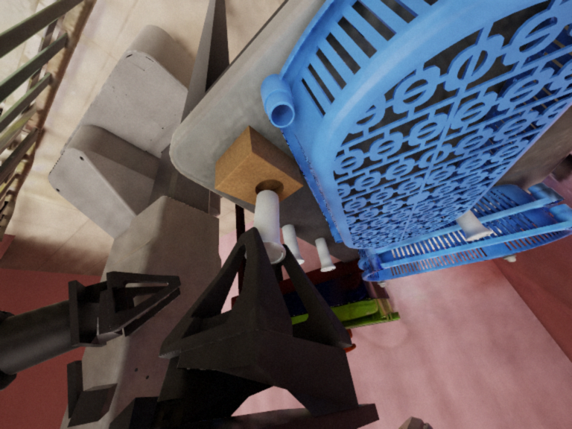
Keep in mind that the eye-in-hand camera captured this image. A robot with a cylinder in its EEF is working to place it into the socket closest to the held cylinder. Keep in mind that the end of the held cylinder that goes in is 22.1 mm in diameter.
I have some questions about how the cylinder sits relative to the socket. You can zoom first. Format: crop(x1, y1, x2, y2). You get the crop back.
crop(210, 160, 320, 270)
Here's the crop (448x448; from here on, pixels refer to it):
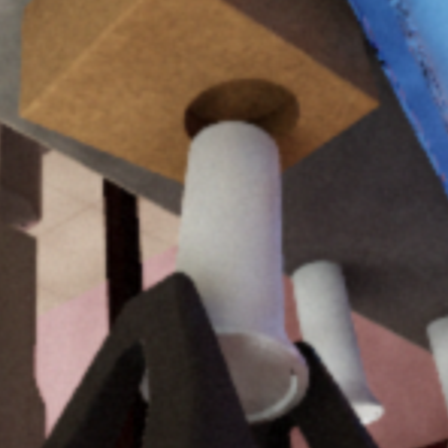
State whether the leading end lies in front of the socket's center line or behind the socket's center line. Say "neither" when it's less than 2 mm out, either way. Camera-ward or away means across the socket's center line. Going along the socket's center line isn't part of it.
Behind
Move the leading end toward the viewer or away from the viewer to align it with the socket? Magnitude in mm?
8 mm toward
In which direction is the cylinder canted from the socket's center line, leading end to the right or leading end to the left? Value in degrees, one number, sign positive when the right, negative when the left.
7
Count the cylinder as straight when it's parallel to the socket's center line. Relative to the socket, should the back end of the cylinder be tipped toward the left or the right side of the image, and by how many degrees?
Toward the right side, 7 degrees
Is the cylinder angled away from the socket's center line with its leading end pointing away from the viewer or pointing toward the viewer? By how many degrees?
15 deg away
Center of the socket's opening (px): [242, 119]
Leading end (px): [234, 156]
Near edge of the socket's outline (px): [236, 79]
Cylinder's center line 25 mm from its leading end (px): [231, 227]
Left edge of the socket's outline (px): [183, 127]
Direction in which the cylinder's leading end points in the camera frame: [-0.04, -0.70, 0.72]
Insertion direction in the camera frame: [-0.17, -0.84, 0.51]
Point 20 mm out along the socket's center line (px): [253, 187]
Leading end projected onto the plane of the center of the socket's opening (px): [232, 141]
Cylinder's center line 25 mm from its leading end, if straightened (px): [247, 243]
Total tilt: 16 deg
